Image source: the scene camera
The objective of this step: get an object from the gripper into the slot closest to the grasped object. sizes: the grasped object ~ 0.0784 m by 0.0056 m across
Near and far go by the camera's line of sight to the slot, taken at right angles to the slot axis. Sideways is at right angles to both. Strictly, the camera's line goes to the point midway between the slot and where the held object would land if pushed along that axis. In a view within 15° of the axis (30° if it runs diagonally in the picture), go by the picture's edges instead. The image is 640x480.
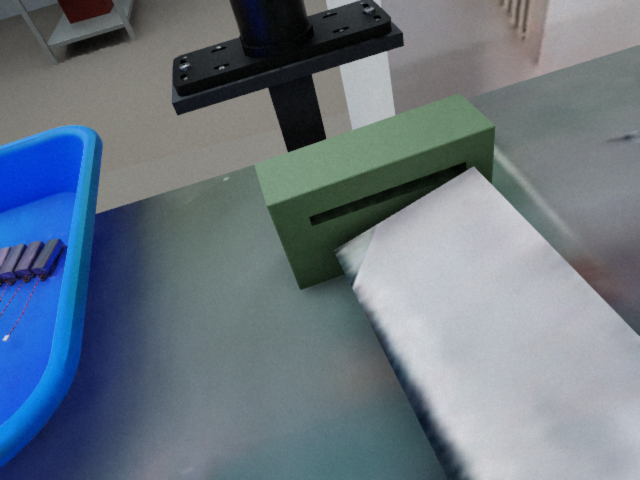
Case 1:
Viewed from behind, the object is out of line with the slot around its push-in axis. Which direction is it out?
Counterclockwise
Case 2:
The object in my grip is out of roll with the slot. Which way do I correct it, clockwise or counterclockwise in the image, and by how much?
Clockwise, by 14°.
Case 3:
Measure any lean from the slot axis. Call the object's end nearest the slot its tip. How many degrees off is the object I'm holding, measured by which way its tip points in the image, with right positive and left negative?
-2°
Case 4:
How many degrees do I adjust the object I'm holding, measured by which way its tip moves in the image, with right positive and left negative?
2°
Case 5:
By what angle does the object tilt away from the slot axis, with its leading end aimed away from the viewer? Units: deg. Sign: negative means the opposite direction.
-3
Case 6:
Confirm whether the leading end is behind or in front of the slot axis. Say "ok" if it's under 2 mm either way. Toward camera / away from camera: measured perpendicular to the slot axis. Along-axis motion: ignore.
Behind
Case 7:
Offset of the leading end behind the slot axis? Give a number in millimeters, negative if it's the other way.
11.5
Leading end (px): (403, 212)
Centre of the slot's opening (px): (389, 194)
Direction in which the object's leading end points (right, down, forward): [-0.32, -0.66, 0.68]
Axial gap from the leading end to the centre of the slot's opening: 4.2 mm
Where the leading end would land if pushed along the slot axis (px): (400, 207)
